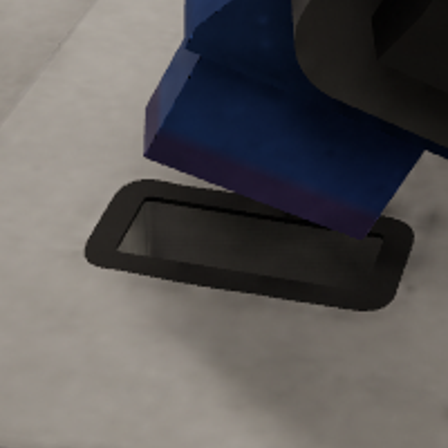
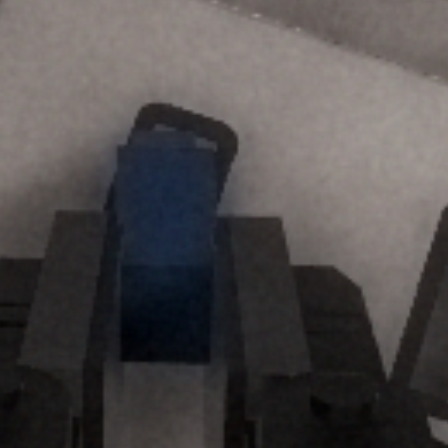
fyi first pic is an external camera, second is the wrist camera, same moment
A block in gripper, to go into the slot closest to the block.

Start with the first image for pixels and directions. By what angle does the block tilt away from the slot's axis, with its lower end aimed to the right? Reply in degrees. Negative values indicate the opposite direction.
-27.2
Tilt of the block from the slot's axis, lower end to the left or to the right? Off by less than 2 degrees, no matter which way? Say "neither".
left
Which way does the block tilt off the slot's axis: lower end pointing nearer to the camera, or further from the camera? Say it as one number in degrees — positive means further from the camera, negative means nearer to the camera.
-1.1
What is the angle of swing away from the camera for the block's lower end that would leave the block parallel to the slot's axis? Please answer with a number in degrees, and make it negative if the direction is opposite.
1.1
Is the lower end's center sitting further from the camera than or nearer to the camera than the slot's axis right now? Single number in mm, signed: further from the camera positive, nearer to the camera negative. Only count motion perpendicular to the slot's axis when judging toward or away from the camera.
0.3
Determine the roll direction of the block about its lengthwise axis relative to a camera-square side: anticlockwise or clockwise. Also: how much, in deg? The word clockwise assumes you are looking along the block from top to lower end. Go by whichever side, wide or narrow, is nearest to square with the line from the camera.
anticlockwise, 20.0 degrees
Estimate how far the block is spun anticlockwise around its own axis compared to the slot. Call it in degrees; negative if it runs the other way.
18.3
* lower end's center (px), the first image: [254, 176]
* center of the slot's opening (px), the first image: [252, 242]
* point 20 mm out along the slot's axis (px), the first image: [250, 17]
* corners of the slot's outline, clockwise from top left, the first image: [145, 194], [386, 233], [365, 292], [112, 251]
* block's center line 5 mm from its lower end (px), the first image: [285, 126]
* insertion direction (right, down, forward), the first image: [-0.10, 0.79, 0.60]
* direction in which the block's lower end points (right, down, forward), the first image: [-0.54, 0.72, 0.44]
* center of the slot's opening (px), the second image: [158, 214]
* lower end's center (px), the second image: [162, 210]
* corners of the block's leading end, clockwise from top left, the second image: [132, 129], [194, 130], [191, 287], [131, 287]
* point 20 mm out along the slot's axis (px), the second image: [161, 191]
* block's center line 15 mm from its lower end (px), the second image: [164, 264]
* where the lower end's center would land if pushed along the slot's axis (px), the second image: [161, 216]
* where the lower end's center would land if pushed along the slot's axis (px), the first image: [254, 239]
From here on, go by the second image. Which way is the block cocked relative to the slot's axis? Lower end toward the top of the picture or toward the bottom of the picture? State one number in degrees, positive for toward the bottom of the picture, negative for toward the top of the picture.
-27.3
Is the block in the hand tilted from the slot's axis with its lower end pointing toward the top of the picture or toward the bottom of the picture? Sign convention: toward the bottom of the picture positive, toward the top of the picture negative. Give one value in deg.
-27.3
